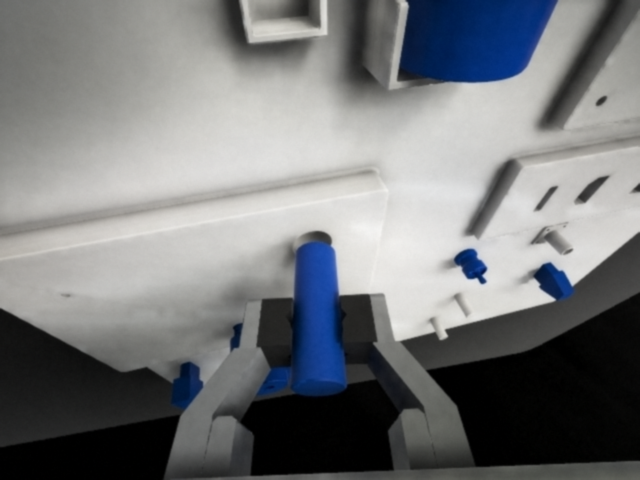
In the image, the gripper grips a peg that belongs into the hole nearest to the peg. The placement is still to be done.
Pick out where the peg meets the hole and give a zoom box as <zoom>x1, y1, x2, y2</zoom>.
<zoom>200, 160, 460, 420</zoom>
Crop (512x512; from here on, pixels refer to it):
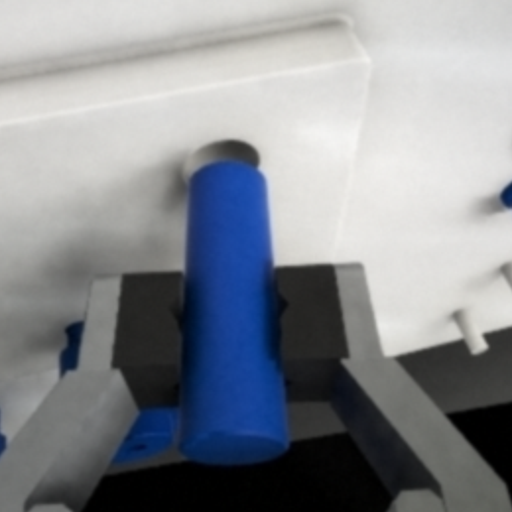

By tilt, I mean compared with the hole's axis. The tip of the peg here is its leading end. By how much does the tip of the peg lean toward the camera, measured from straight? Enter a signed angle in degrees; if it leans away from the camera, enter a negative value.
-3°

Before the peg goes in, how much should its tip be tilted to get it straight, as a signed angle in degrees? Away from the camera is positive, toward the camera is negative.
-3°

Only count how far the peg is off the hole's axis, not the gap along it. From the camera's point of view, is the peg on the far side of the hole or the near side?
The near side

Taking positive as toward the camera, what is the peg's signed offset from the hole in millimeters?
+3.3 mm

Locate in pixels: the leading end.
(227, 185)

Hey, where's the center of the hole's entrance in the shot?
(221, 168)

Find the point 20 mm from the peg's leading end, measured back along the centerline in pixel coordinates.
(229, 272)

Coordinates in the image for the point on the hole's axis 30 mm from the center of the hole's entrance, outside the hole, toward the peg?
(256, 291)

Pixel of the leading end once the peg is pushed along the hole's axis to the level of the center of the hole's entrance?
(219, 158)

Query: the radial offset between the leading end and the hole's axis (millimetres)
3.3
